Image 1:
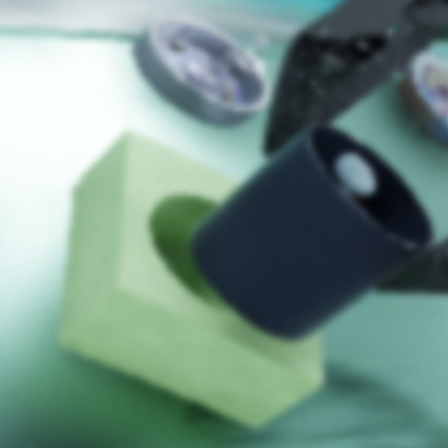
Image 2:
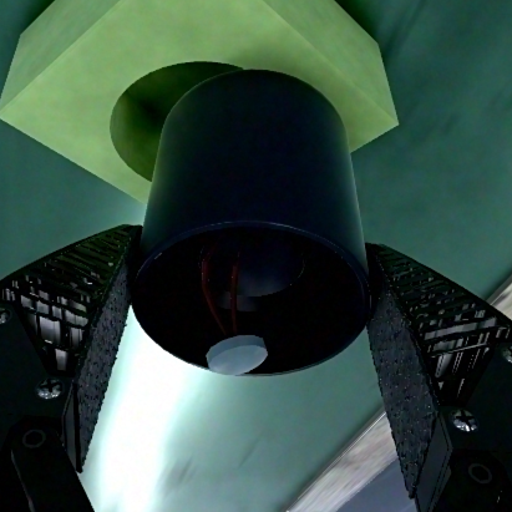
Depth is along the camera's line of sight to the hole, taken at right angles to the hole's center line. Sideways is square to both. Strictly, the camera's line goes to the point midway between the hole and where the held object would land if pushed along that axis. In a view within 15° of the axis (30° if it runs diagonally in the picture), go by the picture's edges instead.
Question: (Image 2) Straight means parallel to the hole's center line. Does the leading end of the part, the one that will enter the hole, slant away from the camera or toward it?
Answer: away
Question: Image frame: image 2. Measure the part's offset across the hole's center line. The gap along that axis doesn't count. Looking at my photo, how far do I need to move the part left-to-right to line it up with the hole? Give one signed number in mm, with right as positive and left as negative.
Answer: -17.1 mm
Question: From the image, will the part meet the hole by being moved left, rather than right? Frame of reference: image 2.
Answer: Yes
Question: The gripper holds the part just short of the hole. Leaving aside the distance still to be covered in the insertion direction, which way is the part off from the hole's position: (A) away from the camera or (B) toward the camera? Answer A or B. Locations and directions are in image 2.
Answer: A
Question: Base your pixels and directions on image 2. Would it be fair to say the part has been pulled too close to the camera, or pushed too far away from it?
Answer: pushed
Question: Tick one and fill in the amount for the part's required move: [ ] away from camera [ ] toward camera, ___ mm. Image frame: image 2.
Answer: Toward camera, 0.9 mm
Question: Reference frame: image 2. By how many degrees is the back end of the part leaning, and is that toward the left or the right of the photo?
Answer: 3°, toward the left.
